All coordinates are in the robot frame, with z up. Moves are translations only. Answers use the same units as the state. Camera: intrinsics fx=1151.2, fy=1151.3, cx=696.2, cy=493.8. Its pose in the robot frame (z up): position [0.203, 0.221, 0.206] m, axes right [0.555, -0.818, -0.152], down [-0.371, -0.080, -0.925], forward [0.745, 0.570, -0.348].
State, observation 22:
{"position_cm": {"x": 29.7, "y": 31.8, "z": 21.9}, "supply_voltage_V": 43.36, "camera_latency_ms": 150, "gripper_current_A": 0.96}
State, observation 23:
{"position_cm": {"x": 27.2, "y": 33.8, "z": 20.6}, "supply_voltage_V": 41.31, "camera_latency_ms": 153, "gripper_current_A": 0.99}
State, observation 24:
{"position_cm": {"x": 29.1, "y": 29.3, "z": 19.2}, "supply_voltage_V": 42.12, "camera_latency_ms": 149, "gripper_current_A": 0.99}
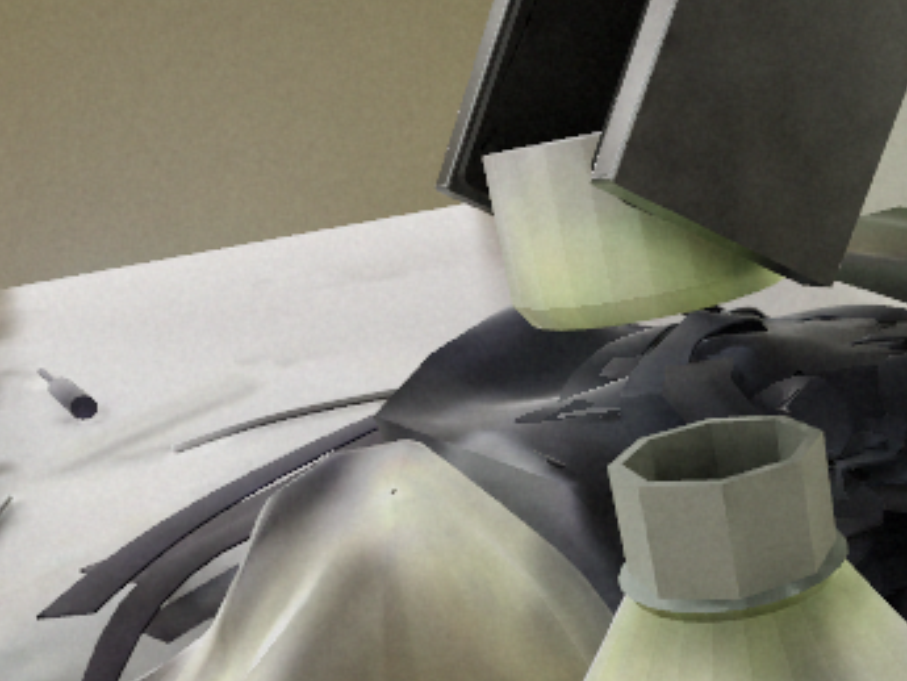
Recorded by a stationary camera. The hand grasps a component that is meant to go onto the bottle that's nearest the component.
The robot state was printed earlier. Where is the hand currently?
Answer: {"x": 29.1, "y": 29.3, "z": 19.2}
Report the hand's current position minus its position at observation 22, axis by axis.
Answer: {"x": -0.6, "y": -2.5, "z": -2.7}
